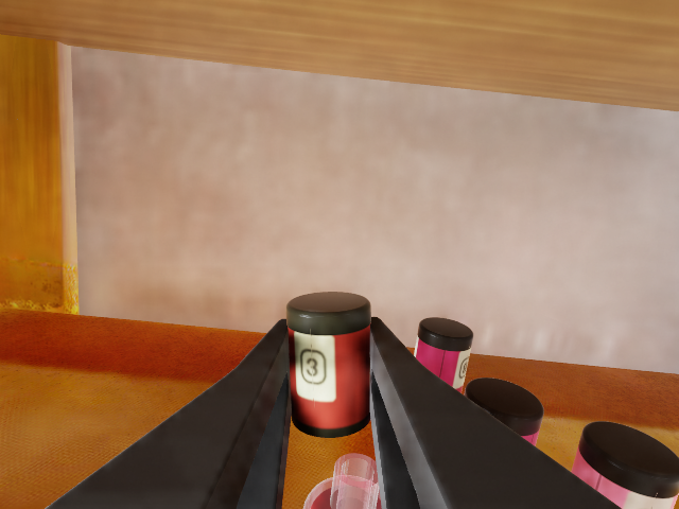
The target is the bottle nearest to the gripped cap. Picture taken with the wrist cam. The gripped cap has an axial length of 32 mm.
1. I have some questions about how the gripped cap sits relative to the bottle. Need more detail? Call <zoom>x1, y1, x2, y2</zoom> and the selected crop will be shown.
<zoom>200, 199, 510, 509</zoom>
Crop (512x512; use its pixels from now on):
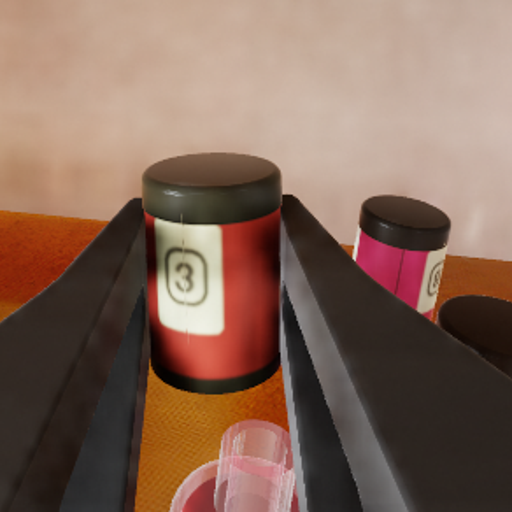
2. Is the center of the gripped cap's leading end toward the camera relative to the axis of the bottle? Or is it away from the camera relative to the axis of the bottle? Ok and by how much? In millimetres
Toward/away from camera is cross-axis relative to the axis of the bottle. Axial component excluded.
0 mm
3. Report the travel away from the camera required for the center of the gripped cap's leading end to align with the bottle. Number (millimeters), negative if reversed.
0
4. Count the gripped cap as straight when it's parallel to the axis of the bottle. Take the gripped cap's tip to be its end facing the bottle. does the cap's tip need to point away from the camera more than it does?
yes
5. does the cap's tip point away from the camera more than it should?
no
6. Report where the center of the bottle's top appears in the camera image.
(260, 446)
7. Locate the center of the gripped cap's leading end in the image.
(216, 355)
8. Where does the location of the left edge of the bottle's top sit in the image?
(221, 440)
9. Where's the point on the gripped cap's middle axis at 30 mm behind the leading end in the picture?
(211, 179)
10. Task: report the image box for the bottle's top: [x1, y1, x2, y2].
[221, 419, 298, 477]
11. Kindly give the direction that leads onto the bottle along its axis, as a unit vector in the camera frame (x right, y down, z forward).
[-0.11, 0.97, 0.23]
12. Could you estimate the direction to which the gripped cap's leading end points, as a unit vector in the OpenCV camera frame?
[0.02, 0.99, 0.16]
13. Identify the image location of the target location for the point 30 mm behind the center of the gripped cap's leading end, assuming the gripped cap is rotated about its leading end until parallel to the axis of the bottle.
(237, 184)
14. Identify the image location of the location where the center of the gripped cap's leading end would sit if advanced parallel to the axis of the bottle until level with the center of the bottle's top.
(206, 435)
